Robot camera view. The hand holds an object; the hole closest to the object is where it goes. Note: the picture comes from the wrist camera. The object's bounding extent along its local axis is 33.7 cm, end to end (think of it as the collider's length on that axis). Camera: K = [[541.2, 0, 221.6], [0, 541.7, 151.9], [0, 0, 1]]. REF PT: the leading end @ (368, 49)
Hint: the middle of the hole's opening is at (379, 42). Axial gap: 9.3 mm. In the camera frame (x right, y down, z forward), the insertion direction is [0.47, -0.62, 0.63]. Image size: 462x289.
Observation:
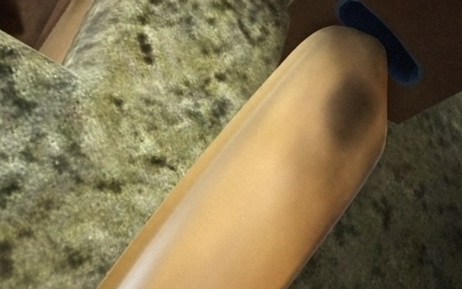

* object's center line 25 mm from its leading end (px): (336, 93)
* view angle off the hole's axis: 33 degrees
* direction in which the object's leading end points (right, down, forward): [0.52, -0.58, 0.63]
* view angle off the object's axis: 33 degrees
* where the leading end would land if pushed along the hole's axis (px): (377, 34)
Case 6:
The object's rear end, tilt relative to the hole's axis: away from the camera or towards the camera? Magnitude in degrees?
1 degree towards
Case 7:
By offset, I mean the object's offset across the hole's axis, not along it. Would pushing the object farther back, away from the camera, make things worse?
No
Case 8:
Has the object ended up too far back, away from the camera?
No
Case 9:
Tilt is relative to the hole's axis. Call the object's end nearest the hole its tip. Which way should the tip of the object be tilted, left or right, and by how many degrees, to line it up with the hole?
Left, 3 degrees
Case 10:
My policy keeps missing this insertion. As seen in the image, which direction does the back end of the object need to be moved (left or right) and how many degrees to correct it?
Right, 3 degrees
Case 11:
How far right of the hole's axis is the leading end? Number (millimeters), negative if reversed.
-1.6
